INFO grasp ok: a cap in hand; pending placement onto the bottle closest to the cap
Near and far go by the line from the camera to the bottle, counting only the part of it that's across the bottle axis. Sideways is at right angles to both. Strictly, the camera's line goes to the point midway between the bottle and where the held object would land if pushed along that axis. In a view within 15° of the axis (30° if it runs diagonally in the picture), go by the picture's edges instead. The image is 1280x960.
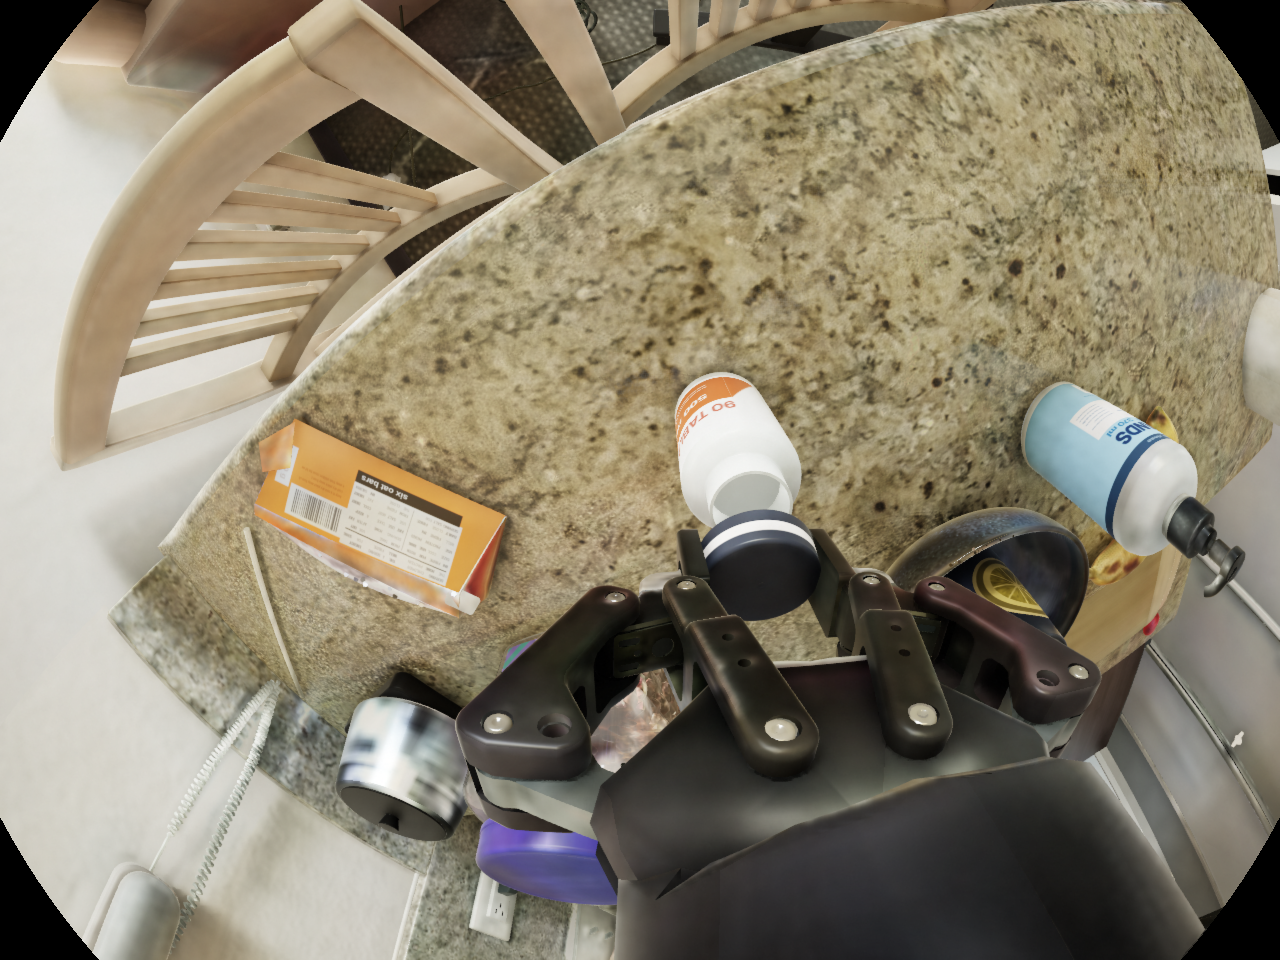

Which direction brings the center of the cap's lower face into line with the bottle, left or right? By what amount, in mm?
3.2 mm right

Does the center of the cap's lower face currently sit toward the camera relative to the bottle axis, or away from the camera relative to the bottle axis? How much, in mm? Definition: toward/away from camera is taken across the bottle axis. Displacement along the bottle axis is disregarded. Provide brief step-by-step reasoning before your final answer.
Leading end at (755,553), bottle at (751,509)
Gap along the axis ≈ 21.9 mm
Pushed straight on, it lands at (745,519)
Its miss has a component of 7.9 px away from the camera
Scale that way ≈ 2.26 px/mm
Offset = 7.9 / 2.26 = 3.5 mm
=> 3.5 mm away

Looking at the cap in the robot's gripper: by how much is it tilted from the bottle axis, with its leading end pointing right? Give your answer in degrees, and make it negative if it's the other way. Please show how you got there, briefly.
Leading end at (755,553)
10 mm back along its center line: (759,575)
If it were straight, that would be at (760,571)
The difference has a component of 1.9 px left
At about 3.1 px/mm, that's 1.9 / 3.1 = 0.6 mm
Its back end leans asin(0.6 / 10) = 3° that way, so its leading end points right
=> 3

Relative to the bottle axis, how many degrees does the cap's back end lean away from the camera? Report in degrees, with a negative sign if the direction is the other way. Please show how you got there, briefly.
Leading end at (755,553)
10 mm back along its center line: (759,575)
If it were straight, that would be at (760,571)
The difference has a component of 3.8 px away from the camera
At about 2.38 px/mm, that's 3.8 / 2.38 = 1.6 mm
Its back end leans asin(1.6 / 10) = 9° that way, so its leading end points toward the camera
=> 9
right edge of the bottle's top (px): (792,496)
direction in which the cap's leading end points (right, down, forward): [0.03, -0.60, 0.80]
